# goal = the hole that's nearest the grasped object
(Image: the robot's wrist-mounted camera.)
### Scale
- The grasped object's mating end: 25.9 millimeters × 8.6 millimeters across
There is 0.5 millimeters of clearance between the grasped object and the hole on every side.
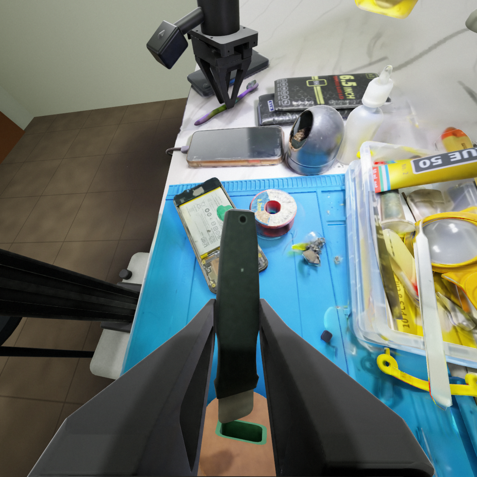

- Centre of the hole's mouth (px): [241, 430]
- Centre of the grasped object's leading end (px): [236, 419]
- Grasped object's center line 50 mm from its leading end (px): [237, 332]
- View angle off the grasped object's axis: 47°
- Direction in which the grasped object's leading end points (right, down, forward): [-0.02, 1.00, 0.00]
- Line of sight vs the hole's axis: 37°
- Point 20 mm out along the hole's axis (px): [241, 403]
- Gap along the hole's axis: 0.0213 m
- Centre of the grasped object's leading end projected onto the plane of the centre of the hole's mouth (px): [235, 450]
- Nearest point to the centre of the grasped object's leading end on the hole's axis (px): [241, 401]
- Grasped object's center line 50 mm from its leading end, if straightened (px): [236, 339]

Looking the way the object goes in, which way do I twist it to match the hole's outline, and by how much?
Clockwise, 31°

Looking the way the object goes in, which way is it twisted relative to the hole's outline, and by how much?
Counterclockwise, 31°

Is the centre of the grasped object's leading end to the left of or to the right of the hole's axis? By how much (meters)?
Left, 0.0031 m

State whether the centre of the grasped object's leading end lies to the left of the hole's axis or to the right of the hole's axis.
Left

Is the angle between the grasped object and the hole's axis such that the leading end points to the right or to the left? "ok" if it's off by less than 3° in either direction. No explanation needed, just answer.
ok

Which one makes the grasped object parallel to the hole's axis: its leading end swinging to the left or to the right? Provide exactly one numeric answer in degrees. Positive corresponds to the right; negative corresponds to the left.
0

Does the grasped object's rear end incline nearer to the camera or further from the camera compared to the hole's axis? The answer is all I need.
Further

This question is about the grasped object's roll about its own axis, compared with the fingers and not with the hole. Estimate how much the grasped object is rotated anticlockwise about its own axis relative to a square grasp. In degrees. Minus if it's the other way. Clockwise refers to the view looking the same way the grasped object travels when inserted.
21

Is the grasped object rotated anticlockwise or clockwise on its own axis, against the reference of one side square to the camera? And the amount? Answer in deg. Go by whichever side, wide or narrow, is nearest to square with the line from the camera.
Anticlockwise, 22°

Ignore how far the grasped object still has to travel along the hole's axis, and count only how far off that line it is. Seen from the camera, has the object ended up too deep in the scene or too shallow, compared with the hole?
Too shallow

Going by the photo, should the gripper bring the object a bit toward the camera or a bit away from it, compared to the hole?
A bit away from the camera, 10.6 mm.
